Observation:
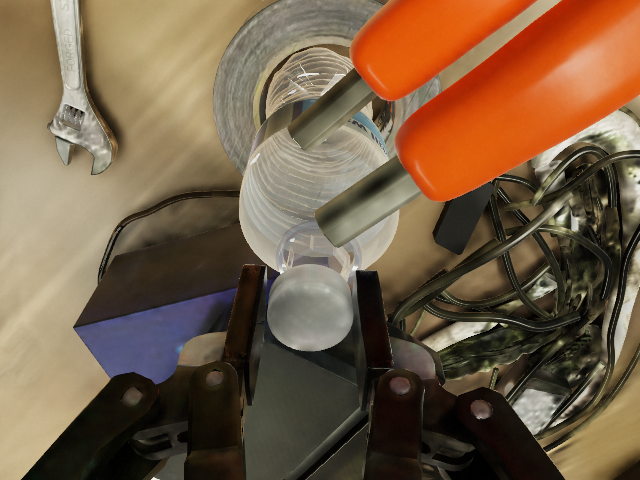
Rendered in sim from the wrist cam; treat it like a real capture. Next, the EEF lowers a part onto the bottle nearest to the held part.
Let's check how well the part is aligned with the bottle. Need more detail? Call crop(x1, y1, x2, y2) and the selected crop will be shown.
crop(250, 220, 370, 340)
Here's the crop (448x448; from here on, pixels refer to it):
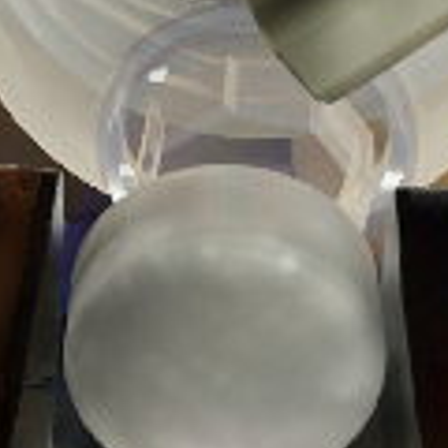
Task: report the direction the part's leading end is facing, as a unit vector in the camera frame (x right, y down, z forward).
[0.00, -0.53, 0.85]
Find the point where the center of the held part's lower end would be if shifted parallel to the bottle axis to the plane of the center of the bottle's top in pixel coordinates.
(228, 236)
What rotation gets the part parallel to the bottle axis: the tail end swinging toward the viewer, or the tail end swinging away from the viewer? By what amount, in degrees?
0 degrees
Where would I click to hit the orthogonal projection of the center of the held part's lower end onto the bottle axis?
(248, 261)
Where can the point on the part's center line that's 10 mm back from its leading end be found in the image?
(222, 371)
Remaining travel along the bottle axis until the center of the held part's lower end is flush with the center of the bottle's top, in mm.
8.1 mm
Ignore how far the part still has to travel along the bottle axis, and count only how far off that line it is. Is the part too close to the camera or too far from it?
Too far
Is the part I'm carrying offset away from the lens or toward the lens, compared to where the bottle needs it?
It's offset away from the lens.
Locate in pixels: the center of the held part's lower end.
(224, 294)
